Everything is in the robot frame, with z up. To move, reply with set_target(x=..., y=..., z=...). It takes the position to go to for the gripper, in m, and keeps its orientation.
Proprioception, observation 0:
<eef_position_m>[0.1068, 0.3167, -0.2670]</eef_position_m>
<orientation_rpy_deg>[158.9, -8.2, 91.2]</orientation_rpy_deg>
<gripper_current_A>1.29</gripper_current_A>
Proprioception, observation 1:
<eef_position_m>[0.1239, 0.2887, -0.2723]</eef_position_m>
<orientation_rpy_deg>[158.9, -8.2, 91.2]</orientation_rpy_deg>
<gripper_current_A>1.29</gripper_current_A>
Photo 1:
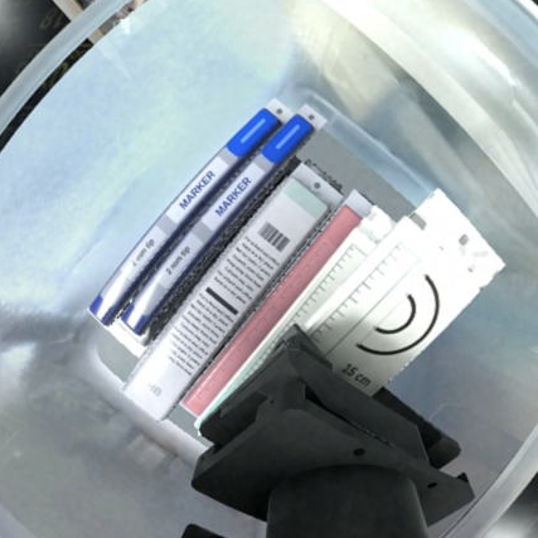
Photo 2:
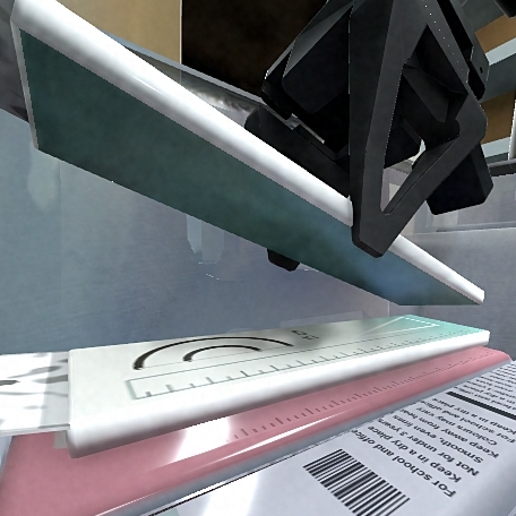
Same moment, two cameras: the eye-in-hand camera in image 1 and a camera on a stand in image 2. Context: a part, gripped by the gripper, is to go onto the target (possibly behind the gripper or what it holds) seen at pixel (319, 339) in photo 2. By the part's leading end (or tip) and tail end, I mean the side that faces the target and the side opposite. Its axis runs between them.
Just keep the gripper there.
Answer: set_target(x=0.1239, y=0.2887, z=-0.2723)
